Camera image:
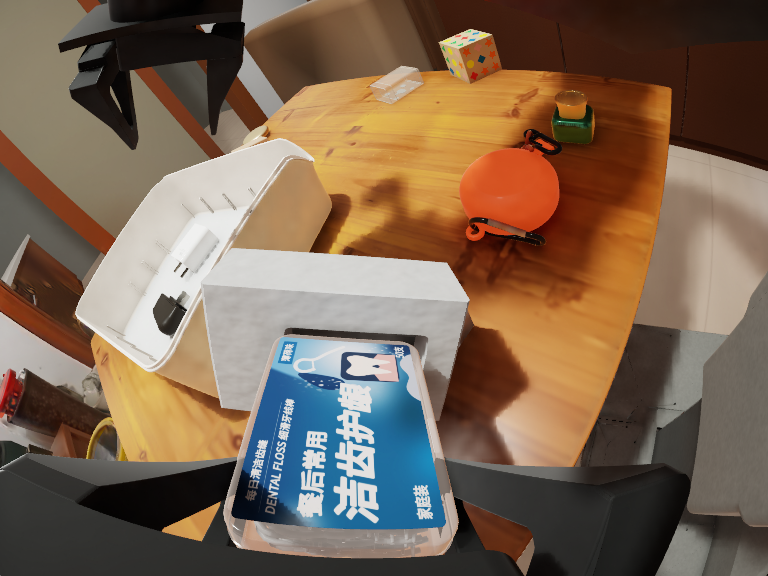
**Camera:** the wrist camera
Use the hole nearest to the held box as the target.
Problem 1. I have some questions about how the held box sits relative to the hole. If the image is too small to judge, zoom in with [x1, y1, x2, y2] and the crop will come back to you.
[120, 156, 540, 576]
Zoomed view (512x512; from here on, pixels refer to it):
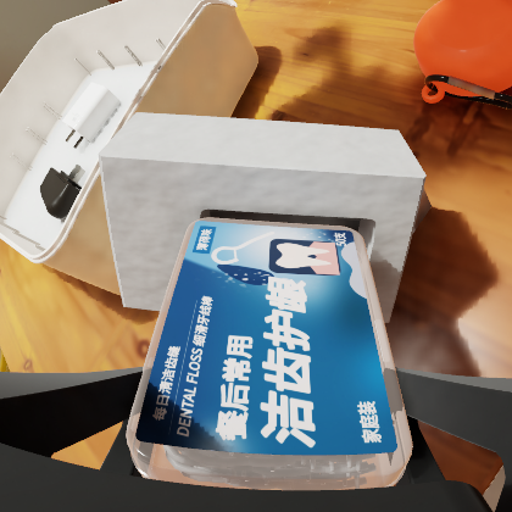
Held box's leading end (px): (272, 254)
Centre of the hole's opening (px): (284, 253)
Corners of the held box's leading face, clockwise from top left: (200, 214), (349, 223), (338, 288), (203, 280)
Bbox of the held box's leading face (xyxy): [200, 214, 349, 288]
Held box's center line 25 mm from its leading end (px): (271, 302)
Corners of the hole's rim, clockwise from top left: (196, 208), (378, 219), (363, 290), (200, 282)
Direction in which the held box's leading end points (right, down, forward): [-0.07, -0.43, 0.90]
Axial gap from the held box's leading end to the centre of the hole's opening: 1.6 mm
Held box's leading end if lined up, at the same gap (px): (284, 255)
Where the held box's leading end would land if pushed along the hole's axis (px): (273, 251)
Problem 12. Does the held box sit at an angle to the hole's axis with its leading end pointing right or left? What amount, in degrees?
0 deg
